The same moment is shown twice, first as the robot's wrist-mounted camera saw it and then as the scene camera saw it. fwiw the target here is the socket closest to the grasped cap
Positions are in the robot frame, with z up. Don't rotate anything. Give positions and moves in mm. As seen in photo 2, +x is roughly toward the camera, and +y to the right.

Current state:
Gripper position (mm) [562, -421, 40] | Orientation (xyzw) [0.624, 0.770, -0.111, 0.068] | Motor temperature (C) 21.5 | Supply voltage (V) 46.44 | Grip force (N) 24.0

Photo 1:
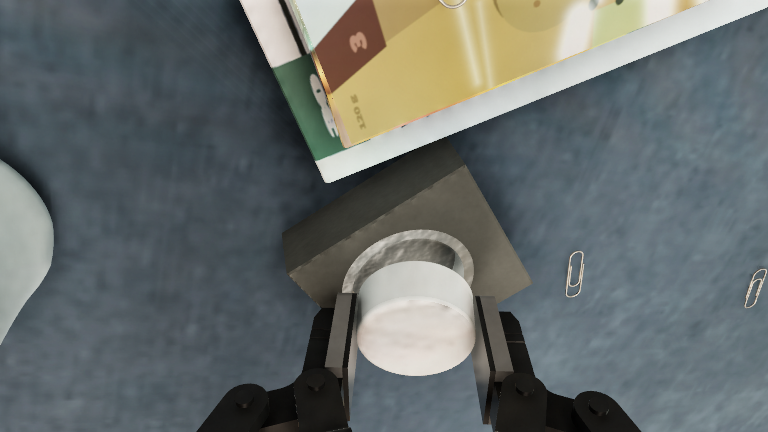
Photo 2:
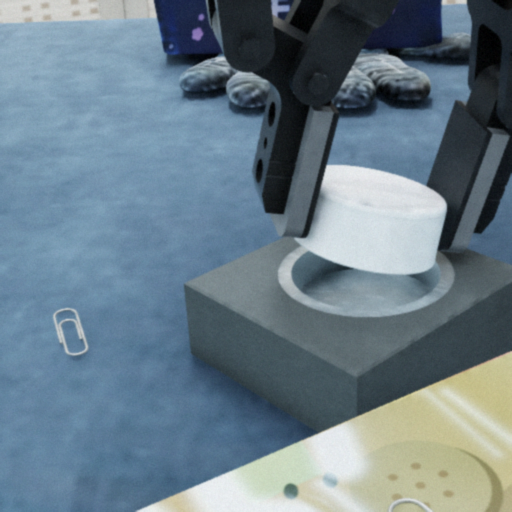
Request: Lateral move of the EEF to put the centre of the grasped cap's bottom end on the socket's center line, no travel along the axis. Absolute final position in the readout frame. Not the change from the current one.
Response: [564, -420, 40]
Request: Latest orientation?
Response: [0.624, 0.770, -0.111, 0.068]
